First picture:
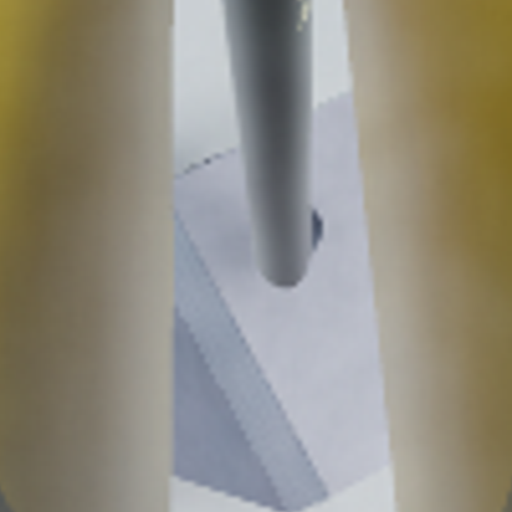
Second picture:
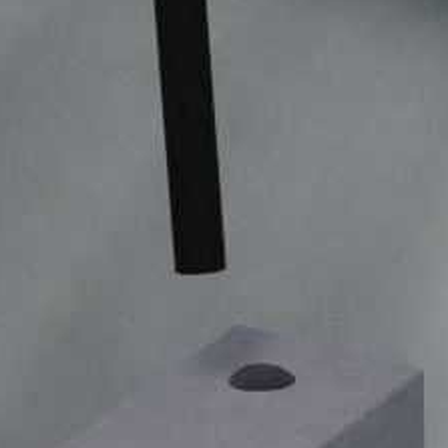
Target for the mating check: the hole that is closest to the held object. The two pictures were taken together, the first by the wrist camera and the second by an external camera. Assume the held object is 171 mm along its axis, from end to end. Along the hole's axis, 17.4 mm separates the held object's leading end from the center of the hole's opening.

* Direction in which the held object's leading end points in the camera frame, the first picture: [-0.03, 0.28, 0.96]
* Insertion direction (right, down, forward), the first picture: [-0.19, 0.25, 0.95]
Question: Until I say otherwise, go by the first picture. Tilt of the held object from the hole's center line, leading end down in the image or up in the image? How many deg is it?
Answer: 1.5° down
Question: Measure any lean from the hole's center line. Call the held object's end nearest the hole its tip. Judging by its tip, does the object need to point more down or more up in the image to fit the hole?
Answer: up
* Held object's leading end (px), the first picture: x=283, y=260
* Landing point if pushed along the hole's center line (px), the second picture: x=203, y=381
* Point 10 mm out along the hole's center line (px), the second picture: x=260, y=313
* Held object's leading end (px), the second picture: x=200, y=268
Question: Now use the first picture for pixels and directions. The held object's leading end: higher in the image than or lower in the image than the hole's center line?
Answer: Lower
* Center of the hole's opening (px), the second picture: x=261, y=378
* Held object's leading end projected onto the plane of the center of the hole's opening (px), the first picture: x=264, y=286
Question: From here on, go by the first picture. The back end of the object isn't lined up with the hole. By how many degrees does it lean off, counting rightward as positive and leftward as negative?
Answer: -9.1°
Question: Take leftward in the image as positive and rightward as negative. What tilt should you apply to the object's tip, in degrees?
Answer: 9.1°
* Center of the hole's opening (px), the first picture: x=289, y=233
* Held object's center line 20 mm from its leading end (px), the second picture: x=189, y=128
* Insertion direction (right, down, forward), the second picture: [0.02, 0.91, 0.42]
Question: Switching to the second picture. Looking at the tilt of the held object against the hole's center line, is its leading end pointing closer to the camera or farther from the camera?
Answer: Closer
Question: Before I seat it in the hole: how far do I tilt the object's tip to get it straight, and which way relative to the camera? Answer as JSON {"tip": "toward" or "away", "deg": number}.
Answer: {"tip": "away", "deg": 8.8}
